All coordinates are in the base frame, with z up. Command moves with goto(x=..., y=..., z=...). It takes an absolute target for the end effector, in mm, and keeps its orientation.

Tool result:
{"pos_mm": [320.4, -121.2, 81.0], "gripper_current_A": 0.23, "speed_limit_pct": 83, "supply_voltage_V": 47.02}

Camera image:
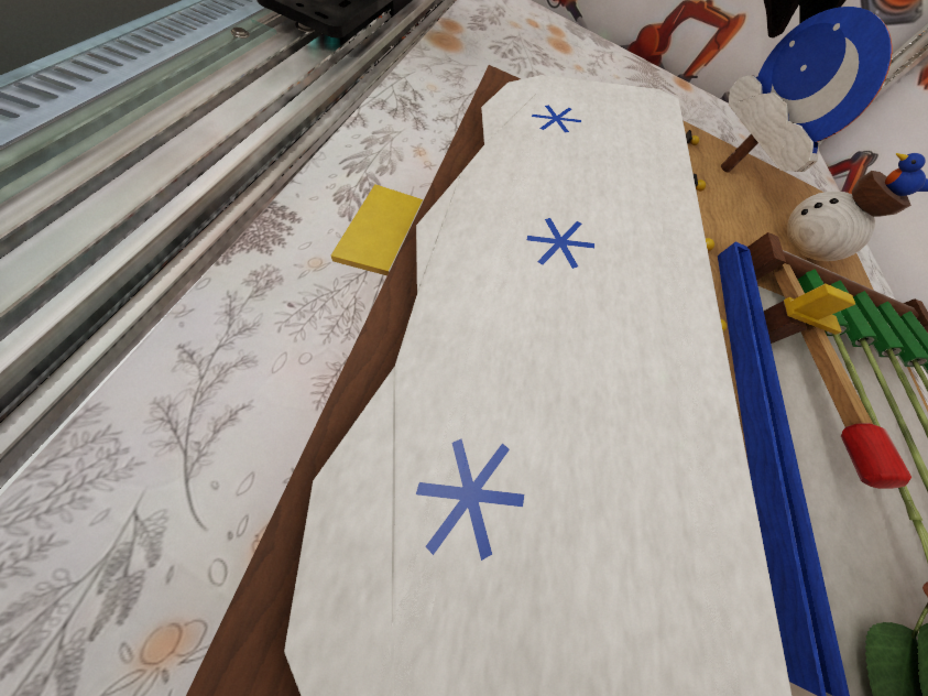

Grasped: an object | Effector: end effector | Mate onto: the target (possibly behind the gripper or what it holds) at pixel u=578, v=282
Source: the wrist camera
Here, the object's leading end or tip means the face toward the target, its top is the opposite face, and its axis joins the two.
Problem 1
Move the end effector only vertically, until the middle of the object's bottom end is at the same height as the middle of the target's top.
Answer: goto(x=320.4, y=-121.2, z=58.3)
